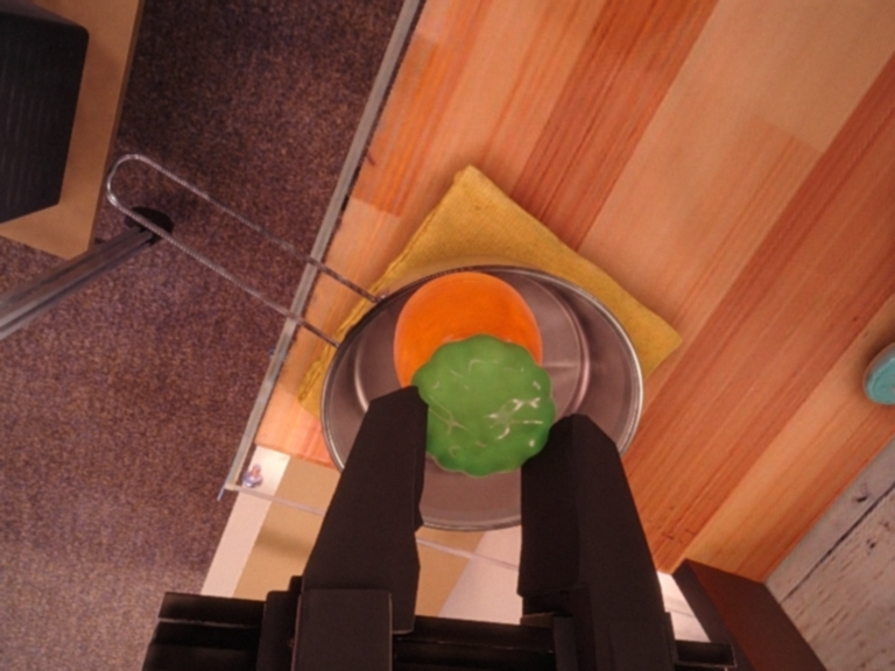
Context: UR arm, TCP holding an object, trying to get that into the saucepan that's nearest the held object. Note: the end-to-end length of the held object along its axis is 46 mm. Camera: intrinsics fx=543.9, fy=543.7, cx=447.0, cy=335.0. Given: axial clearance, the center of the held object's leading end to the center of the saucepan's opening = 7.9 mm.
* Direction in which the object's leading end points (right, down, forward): [-0.05, -0.37, 0.93]
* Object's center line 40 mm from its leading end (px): (481, 415)
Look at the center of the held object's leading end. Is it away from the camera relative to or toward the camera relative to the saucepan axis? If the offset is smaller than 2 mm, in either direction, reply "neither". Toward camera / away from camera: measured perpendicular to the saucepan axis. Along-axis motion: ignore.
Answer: Toward
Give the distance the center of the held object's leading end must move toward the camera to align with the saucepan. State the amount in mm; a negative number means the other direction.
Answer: -30.6
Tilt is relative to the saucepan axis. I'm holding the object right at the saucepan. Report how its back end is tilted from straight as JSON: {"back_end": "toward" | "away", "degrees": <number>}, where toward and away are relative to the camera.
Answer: {"back_end": "toward", "degrees": 3}
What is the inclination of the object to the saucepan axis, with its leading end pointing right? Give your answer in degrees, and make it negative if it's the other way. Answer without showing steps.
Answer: +1
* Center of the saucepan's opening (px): (483, 416)
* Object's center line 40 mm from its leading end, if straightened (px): (485, 422)
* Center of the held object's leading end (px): (465, 339)
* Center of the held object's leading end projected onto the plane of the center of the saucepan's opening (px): (462, 327)
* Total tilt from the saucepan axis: 3°
